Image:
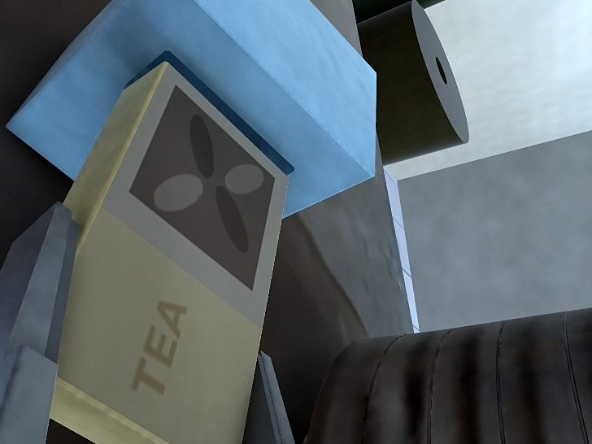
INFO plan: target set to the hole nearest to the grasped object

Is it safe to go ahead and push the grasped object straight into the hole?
No. Swing the grasped object's tail end 4 degrees towards the camera, pivoting on its leading end. Twist it 3 degrees counterclockwise, as seen from its tail end. Move the grasped object 4.5 mm away from the camera. Then guide it straight in.

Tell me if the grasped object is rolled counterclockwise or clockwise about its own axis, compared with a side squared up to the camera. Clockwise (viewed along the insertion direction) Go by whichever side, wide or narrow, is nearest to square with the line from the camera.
clockwise

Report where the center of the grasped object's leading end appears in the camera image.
x=208, y=134

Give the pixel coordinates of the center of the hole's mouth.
x=210, y=129

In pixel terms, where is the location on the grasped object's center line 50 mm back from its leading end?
x=163, y=268

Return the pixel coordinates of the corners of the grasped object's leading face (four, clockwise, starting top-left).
x=122, y=89, x=166, y=58, x=291, y=177, x=242, y=197

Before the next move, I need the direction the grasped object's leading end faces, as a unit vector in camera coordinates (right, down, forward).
[0.26, -0.68, 0.68]

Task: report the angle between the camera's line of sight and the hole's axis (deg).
42 degrees

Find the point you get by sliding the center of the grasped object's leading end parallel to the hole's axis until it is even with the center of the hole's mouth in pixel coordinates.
x=213, y=119

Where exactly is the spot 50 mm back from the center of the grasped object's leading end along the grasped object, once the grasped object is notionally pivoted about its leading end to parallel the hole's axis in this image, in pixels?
x=163, y=261

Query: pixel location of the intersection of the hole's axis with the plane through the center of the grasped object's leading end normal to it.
x=205, y=144
